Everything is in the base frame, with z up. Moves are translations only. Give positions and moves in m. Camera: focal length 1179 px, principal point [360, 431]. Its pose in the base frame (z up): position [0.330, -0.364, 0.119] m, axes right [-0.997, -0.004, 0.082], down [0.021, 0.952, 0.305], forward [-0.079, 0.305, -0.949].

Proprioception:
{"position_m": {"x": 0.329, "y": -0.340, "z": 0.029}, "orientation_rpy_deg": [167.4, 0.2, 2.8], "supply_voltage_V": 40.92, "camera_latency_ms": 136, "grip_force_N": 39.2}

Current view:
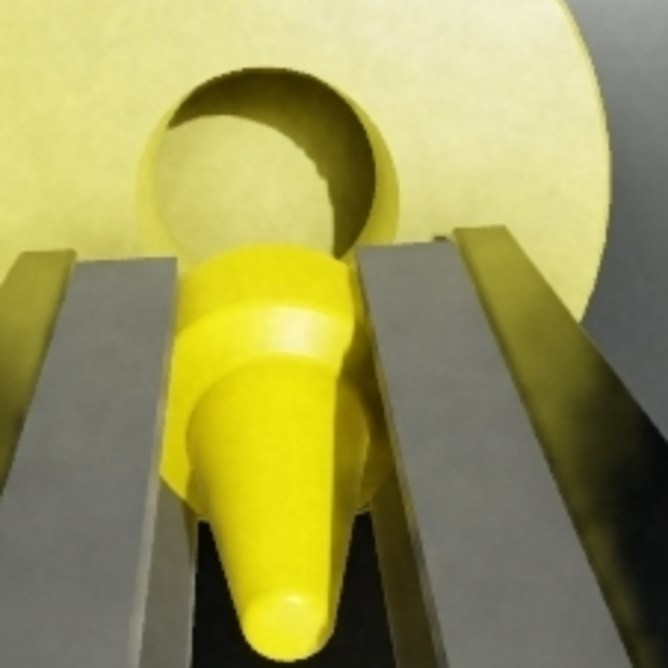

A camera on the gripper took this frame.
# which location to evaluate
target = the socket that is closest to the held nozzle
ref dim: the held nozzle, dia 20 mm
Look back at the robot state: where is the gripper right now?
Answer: {"x": 0.329, "y": -0.340, "z": 0.029}

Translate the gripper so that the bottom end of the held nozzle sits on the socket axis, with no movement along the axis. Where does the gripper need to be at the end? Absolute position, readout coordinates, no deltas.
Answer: {"x": 0.329, "y": -0.352, "z": 0.029}

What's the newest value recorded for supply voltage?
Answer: 40.92 V
